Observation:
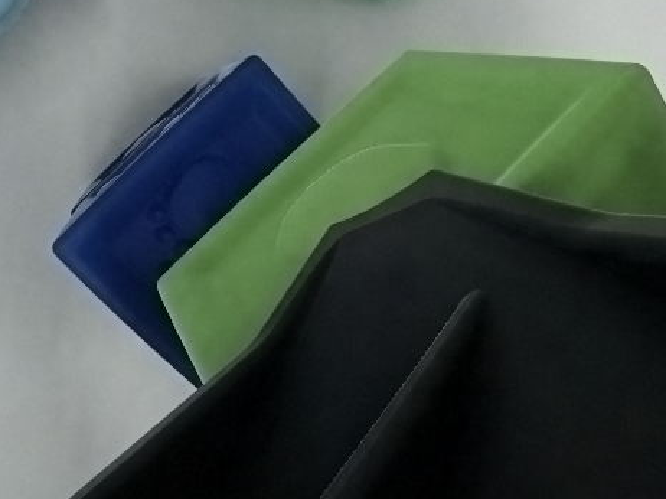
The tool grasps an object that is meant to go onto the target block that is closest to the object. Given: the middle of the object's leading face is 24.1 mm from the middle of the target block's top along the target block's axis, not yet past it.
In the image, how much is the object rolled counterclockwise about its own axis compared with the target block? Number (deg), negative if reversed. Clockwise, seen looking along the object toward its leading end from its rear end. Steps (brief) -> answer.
Across its leading end, its midline runs from (266, 391) to (495, 165)
Matched to the target block, that would run from (269, 393) to (493, 162)
So it's rolled about 1° clockwise
Answer: -1
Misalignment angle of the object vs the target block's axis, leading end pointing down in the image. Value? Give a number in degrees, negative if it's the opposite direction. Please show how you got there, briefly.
Leading end at (383, 275)
10 mm back along its center line: (411, 294)
If it were straight, that would be at (404, 290)
The difference has a component of 4.8 px down in the image
At about 6.24 px/mm, that's 4.8 / 6.24 = 0.8 mm
Its rear end leans asin(0.8 / 10) = 5° that way, so its leading end points up in the image
Answer: -5
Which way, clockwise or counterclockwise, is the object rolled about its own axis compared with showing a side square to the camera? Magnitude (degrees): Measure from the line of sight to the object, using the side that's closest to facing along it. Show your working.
Across its leading end, its midline runs from (266, 391) to (495, 165)
Square to the camera, that would run from (292, 409) to (474, 142)
So it's rolled about 13° clockwise
Answer: Clockwise, 13°
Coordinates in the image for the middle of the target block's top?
(246, 250)
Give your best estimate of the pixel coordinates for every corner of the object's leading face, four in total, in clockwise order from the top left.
(151, 282), (410, 43), (564, 266), (363, 475)
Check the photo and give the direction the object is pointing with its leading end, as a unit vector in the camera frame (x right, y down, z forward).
[-0.48, -0.18, 0.86]
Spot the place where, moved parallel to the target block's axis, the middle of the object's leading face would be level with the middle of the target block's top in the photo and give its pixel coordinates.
(346, 248)
